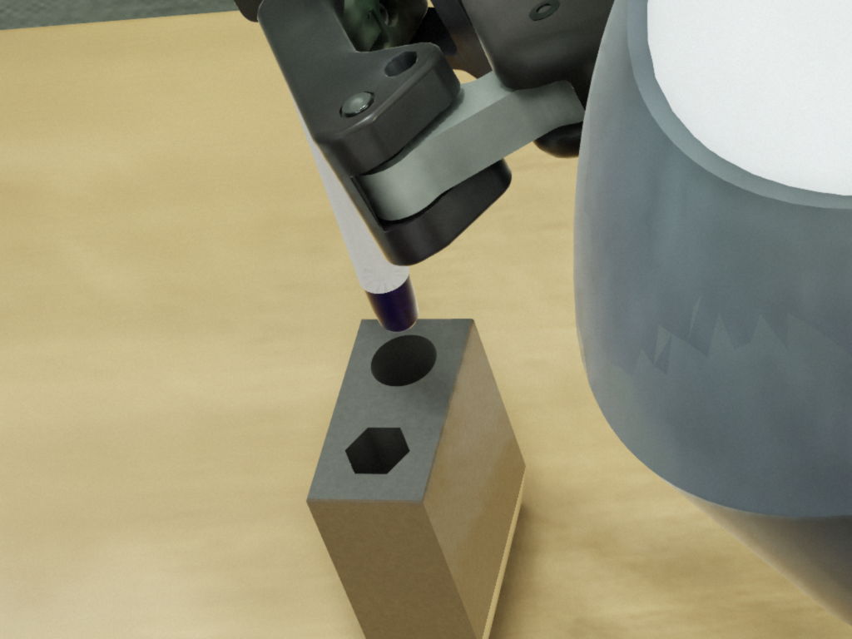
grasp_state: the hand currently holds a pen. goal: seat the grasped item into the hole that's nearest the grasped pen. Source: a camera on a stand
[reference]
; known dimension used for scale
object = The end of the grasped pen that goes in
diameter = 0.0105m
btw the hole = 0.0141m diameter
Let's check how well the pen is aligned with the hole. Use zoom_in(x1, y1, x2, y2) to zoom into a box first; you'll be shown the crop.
zoom_in(270, 180, 520, 430)
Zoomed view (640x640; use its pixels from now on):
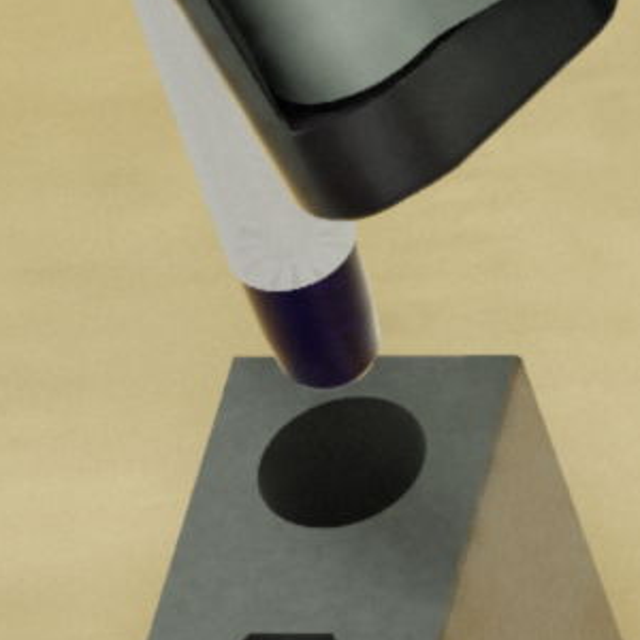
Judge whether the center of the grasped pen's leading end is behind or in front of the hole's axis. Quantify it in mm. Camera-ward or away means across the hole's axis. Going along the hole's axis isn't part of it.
1.9 mm in front
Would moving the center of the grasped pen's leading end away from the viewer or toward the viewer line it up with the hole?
away
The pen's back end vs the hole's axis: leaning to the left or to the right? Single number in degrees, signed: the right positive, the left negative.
1
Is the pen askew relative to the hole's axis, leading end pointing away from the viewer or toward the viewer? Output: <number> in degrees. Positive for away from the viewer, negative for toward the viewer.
0
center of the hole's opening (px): (341, 462)
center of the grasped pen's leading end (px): (335, 366)
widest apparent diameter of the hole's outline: 175 px
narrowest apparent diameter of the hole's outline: 123 px
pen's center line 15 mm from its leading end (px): (290, 237)
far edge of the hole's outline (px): (319, 404)
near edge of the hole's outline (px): (363, 520)
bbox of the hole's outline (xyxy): [257, 396, 425, 528]
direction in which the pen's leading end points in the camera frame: [0.23, 0.68, 0.70]
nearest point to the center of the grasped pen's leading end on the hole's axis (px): (302, 361)
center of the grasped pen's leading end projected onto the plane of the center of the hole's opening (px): (374, 467)
